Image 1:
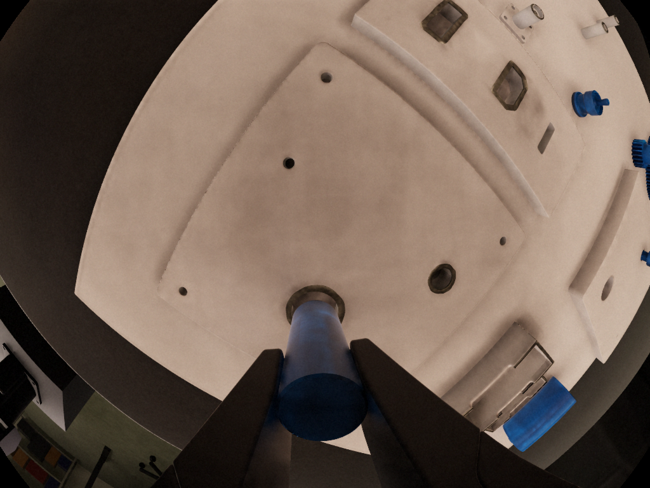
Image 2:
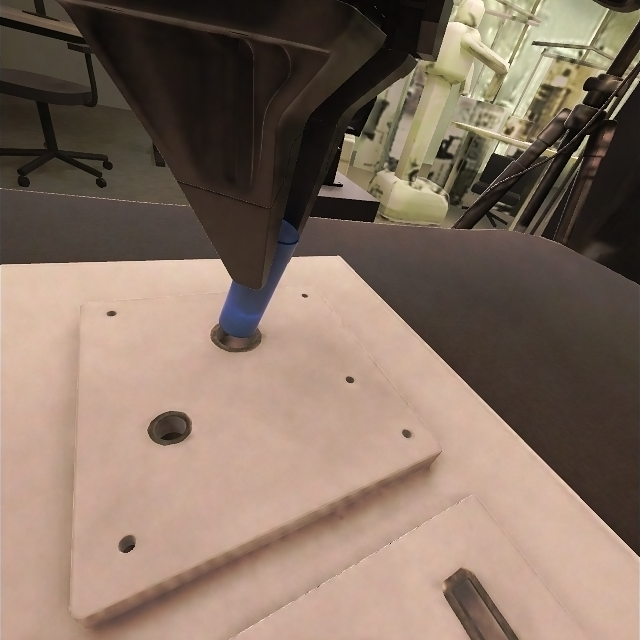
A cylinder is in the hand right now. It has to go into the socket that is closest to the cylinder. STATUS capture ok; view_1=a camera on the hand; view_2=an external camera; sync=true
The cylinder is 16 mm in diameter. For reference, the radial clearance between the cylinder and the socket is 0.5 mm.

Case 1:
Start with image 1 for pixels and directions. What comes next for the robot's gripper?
Swing the cylinder's rear end 14° to the far side, pivoting on its leading end. Then guide it straight in.
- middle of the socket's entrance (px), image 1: (314, 312)
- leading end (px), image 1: (315, 321)
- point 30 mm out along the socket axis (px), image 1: (317, 369)
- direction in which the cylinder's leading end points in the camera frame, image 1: [-0.06, -0.04, 1.00]
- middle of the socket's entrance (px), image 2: (236, 334)
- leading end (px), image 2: (237, 324)
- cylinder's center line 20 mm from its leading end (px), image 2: (251, 290)
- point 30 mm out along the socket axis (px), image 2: (242, 275)
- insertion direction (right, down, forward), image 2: [-0.23, 0.78, 0.59]
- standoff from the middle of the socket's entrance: 6.0 mm
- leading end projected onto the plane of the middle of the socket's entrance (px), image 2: (236, 334)
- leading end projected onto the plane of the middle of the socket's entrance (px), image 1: (315, 312)
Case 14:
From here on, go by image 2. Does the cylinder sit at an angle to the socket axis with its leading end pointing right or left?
left
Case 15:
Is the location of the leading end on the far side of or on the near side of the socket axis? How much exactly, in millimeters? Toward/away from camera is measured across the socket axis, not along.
0.0 mm
